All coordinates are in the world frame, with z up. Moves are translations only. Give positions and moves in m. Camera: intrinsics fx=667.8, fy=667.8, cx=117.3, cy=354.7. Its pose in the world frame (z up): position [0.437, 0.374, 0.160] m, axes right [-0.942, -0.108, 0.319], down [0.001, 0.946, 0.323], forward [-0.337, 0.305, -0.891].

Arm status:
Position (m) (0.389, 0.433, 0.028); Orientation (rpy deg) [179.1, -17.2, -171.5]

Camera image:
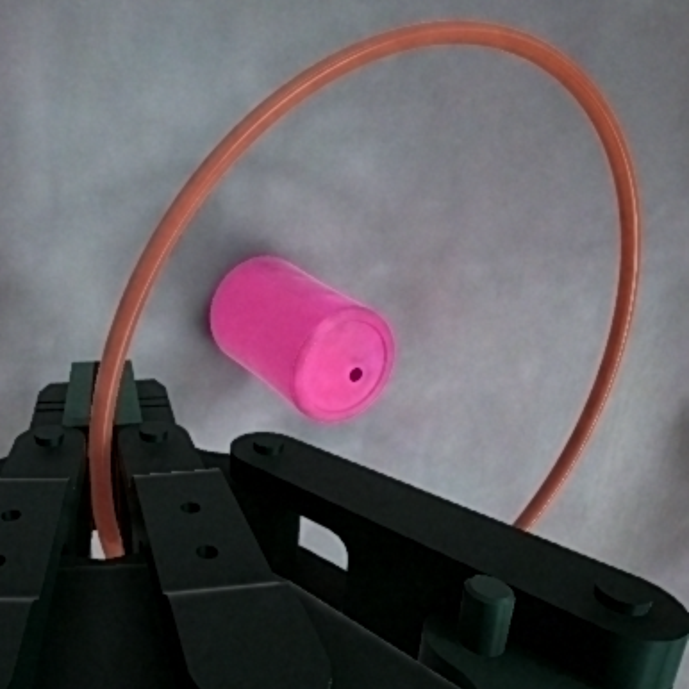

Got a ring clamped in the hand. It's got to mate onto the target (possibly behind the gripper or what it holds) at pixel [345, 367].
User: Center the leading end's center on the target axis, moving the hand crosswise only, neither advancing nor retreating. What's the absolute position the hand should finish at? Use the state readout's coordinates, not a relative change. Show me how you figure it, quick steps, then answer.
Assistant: Now at (0.389, 0.433, 0.028)
Move by (0.008, -0.003, 0.000)
x: 0.389 + 0.008 = 0.397
y: 0.433 - 0.003 = 0.430
z: 0.028 + 0.000 = 0.028
Answer: (0.397, 0.430, 0.028)
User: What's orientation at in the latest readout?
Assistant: [179.1, -17.2, -171.5]
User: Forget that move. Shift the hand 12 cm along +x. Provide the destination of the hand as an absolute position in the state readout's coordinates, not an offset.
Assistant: (0.509, 0.433, 0.028)
